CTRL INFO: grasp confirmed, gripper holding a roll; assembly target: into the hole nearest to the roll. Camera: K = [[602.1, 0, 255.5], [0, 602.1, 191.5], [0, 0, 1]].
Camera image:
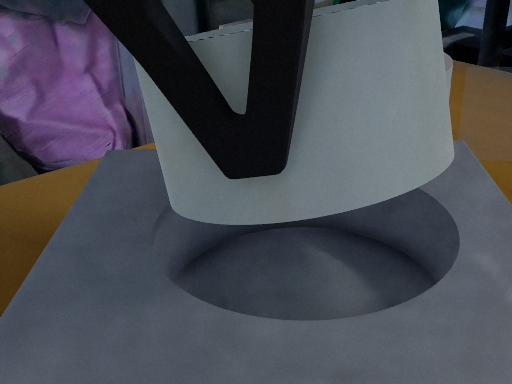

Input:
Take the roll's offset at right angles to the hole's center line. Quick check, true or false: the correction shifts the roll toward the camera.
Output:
True
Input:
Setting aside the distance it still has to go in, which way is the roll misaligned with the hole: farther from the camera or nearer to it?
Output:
Farther
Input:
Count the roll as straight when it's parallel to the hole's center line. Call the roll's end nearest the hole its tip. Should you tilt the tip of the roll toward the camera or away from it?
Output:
away
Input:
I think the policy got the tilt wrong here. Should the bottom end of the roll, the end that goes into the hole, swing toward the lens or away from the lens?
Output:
away
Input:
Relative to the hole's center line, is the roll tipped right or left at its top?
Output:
left
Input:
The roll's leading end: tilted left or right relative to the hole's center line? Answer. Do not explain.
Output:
right
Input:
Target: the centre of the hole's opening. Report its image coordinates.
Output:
(302, 224)
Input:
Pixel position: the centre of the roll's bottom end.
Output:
(307, 170)
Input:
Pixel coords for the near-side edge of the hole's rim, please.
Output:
(301, 320)
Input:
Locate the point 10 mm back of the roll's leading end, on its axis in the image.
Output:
(301, 138)
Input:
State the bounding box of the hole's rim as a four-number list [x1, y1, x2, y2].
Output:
[151, 162, 459, 320]
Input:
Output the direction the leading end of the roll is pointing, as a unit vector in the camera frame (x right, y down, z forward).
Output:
[0.20, 0.94, 0.29]
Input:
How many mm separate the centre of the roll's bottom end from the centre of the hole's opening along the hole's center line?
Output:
12.1 mm
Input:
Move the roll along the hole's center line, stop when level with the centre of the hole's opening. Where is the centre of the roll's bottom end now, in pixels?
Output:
(307, 205)
